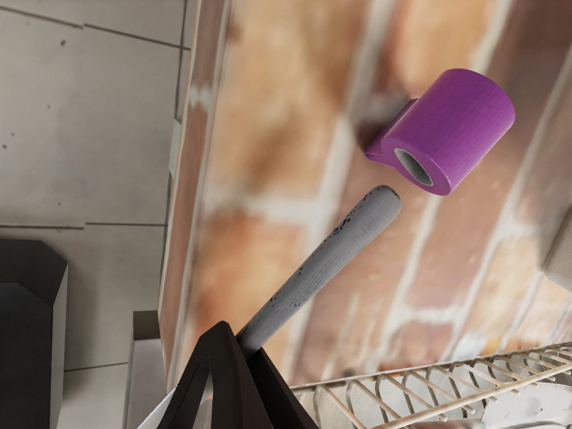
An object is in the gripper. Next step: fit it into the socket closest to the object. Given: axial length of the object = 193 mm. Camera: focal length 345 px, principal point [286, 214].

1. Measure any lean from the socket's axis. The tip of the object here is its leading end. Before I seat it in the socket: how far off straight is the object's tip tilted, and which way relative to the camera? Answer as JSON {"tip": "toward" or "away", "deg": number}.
{"tip": "toward", "deg": 6.9}
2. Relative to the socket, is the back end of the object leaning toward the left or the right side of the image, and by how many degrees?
Toward the left side, 2.3 degrees
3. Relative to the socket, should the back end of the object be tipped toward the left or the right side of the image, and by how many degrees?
Toward the right side, 2.3 degrees
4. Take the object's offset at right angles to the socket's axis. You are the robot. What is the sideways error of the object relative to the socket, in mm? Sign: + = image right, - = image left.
+0.8 mm
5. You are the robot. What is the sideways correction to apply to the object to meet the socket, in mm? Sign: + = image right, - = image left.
-0.8 mm
